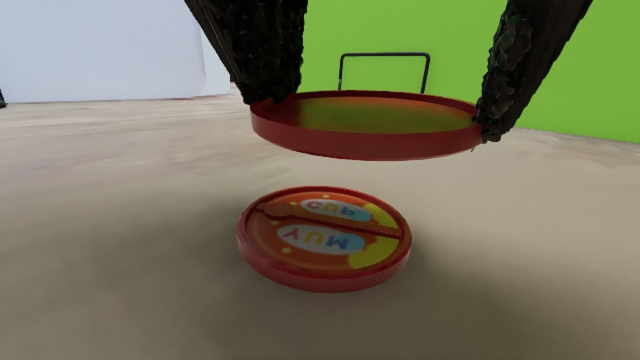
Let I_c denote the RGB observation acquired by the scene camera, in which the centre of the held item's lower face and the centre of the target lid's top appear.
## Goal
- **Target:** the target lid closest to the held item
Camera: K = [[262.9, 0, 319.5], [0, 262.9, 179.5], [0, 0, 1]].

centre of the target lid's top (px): (324, 217)
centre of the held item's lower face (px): (362, 122)
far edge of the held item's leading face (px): (359, 104)
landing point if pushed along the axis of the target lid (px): (350, 230)
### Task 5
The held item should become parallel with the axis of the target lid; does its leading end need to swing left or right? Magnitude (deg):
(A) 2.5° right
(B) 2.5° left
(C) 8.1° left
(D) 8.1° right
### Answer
B
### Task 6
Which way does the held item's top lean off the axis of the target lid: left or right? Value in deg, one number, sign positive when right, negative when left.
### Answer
-2.5
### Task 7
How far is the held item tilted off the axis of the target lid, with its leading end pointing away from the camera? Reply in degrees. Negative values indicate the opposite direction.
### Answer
4.4
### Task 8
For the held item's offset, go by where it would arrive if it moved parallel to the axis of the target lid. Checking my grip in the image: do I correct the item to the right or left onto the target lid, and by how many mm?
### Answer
Left, 7.7 mm
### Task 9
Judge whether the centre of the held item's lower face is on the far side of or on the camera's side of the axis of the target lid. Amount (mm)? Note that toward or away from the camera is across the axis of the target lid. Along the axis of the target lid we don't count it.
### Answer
6.1 mm to the camera's side
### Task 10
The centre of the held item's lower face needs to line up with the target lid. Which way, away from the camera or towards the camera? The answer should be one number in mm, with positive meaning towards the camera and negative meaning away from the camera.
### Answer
-6.1
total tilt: 5.1°
